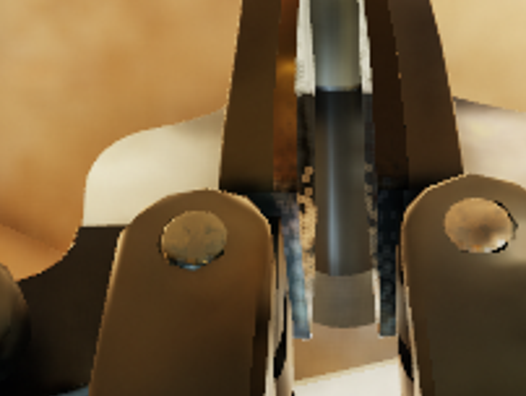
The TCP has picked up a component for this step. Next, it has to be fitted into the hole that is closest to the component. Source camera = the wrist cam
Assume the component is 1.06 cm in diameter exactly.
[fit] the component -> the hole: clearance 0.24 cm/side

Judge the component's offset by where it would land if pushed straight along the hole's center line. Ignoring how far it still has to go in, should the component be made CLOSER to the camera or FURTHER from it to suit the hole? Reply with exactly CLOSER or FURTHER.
FURTHER

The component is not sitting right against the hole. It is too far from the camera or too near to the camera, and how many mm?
Too near to the camera, by 2.7 mm.
